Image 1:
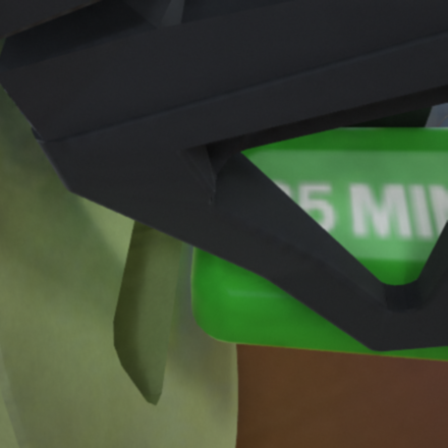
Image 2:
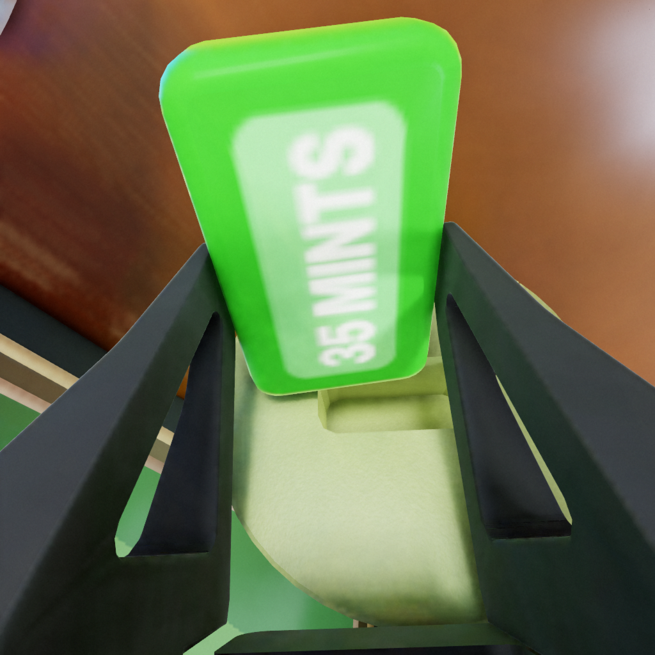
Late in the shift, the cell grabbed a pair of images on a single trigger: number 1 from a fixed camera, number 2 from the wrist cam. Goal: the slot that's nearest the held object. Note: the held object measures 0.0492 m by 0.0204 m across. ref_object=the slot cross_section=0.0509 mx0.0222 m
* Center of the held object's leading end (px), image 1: (196, 228)
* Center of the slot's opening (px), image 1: (153, 273)
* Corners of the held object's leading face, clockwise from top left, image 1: (202, 132), (202, 184), (190, 332), (188, 285)
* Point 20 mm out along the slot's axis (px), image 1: (254, 257)
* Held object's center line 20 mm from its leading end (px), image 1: (293, 232)
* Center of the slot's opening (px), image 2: (403, 392)
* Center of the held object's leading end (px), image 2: (339, 367)
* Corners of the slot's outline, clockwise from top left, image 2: (317, 362), (482, 354), (499, 426), (318, 434)
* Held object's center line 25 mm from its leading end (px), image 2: (332, 302)
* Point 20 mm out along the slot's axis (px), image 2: (411, 366)
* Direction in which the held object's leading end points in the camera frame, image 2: [0.09, 0.74, 0.67]
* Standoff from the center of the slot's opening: 4.9 mm
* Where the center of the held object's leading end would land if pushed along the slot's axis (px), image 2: (339, 373)
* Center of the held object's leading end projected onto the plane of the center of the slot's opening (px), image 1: (175, 232)

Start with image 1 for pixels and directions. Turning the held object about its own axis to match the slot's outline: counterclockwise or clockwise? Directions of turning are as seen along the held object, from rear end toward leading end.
Clockwise

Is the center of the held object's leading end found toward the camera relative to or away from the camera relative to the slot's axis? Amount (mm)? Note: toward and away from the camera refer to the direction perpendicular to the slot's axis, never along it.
18.3 mm away

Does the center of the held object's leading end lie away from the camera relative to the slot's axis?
Yes

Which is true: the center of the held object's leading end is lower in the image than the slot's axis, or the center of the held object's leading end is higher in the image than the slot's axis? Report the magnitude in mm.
7.8 mm higher

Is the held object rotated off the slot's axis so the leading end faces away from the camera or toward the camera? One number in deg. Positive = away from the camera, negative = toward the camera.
-14

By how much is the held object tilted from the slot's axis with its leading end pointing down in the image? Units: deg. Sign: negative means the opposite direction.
-13

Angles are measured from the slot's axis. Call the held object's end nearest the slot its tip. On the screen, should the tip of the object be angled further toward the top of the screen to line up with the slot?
No
